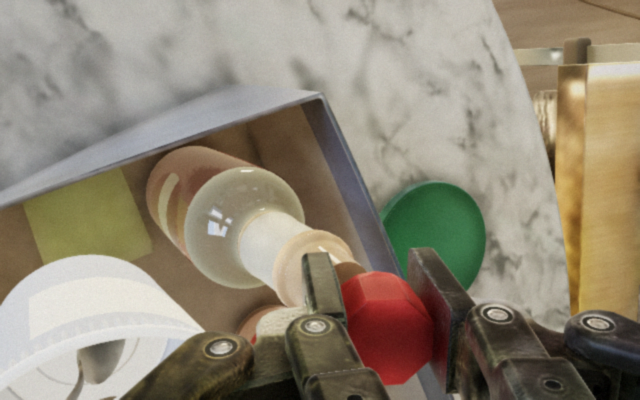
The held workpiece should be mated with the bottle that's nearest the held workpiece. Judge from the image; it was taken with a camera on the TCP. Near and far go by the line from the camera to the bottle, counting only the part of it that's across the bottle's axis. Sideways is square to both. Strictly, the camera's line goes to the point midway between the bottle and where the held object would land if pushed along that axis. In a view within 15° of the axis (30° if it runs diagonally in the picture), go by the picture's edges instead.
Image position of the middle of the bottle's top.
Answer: (344, 292)
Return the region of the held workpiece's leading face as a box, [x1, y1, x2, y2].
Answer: [327, 270, 418, 354]
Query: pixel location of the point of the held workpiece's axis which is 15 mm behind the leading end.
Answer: (385, 344)
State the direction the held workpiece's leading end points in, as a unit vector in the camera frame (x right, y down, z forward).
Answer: [-0.11, -0.32, 0.94]
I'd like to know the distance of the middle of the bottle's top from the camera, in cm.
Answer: 17.6 cm
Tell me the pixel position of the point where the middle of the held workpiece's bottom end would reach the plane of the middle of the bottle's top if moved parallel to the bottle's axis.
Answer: (344, 294)
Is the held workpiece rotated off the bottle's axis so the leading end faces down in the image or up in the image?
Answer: up
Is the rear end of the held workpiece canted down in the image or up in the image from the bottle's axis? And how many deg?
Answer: down, 18°
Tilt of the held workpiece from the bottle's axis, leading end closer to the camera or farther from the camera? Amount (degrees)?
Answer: farther, 10°
